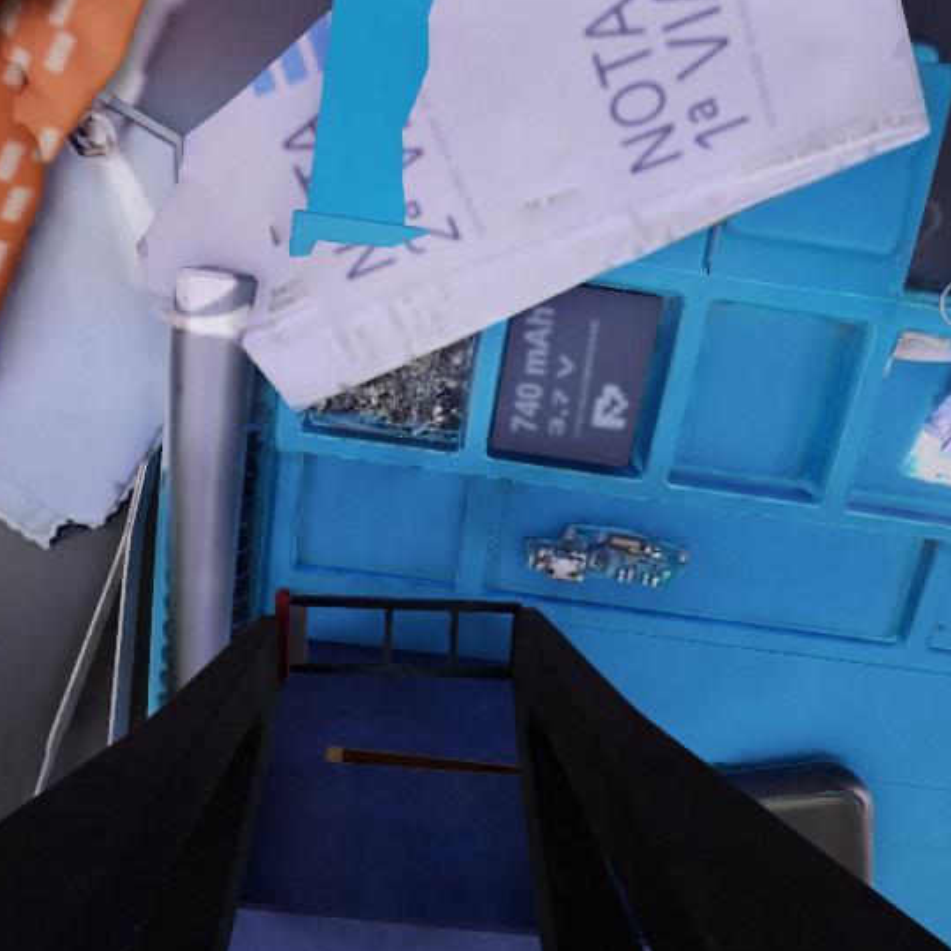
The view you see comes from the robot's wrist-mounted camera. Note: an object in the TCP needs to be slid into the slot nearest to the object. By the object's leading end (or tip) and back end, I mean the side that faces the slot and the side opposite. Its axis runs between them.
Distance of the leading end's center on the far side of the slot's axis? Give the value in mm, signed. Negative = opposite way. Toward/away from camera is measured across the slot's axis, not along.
-11.9
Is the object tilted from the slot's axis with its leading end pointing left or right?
right
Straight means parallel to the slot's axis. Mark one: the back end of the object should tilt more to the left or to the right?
right
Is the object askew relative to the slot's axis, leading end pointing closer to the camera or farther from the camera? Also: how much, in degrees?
0.9 degrees closer
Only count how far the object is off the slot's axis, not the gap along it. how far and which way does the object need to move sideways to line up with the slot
11.8 mm right
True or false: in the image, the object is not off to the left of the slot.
False
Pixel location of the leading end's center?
(396, 682)
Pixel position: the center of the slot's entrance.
(448, 766)
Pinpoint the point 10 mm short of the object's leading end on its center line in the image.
(398, 629)
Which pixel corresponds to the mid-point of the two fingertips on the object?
(398, 638)
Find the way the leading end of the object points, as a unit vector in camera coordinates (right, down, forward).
[-0.05, 0.98, 0.20]
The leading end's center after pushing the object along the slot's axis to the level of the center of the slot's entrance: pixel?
(378, 802)
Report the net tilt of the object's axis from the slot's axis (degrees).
5.4
